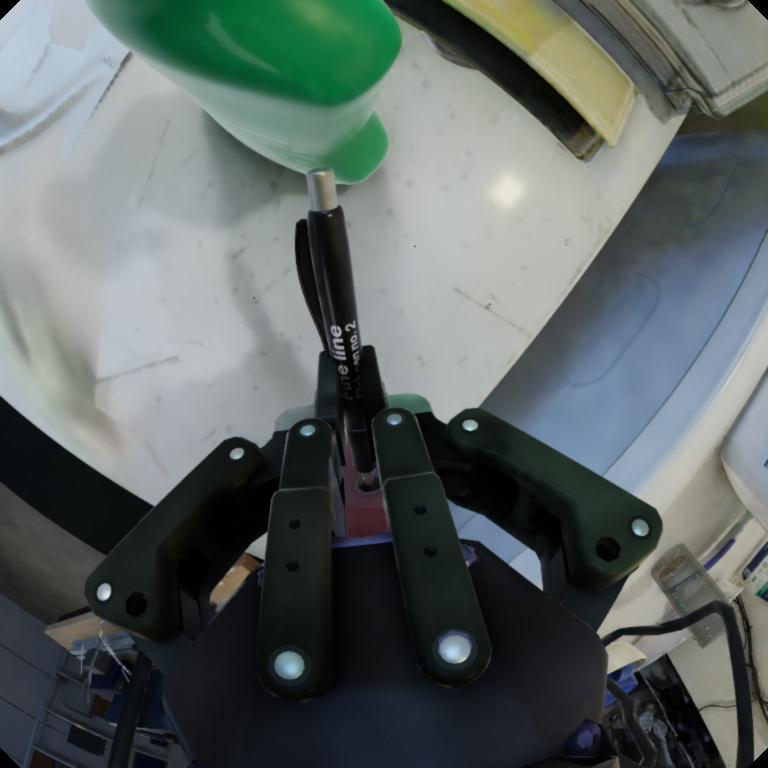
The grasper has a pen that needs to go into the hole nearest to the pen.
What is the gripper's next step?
Swing the pen's back end 20 deg away from the viewer, pivoting on its leading end. Shift the pen 6.1 mm away from the viewer. Then slide it straight in.

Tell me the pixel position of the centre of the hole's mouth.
(369, 483)

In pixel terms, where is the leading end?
(369, 483)

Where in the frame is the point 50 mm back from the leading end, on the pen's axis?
(357, 423)

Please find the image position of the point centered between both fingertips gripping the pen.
(349, 370)

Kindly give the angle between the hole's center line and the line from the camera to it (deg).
50 deg

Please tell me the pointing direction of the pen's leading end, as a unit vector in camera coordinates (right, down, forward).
[0.06, 0.71, 0.71]

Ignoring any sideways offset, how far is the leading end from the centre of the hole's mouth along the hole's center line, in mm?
5.4 mm

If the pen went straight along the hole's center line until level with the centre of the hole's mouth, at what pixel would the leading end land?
(370, 491)

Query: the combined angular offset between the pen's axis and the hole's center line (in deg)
20 deg
